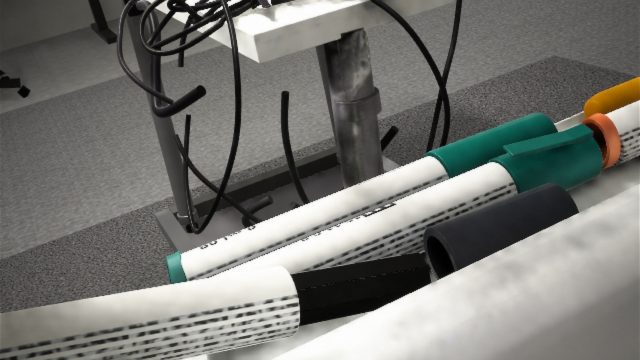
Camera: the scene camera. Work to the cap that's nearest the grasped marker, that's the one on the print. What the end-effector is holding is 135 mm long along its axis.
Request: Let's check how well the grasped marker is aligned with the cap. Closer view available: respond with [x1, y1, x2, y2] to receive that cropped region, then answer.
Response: [290, 110, 540, 360]
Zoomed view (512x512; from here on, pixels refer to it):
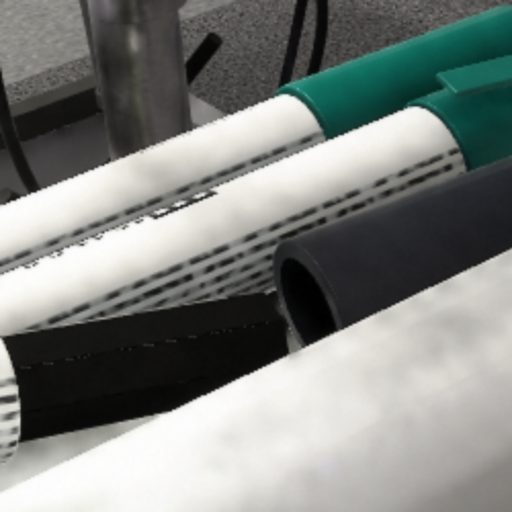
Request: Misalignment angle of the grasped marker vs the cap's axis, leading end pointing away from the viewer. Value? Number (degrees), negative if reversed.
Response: 11.9
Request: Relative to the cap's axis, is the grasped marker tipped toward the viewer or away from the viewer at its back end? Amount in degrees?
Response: 11.9° toward
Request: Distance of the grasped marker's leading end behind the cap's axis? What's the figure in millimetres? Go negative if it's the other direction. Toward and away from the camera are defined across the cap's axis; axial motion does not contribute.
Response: -2.6
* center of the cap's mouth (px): (311, 309)
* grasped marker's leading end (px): (261, 340)
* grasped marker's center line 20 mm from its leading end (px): (127, 366)
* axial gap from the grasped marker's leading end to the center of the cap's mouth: 9.1 mm
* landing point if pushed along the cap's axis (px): (321, 315)
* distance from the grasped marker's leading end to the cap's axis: 2.9 mm
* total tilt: 15.5°
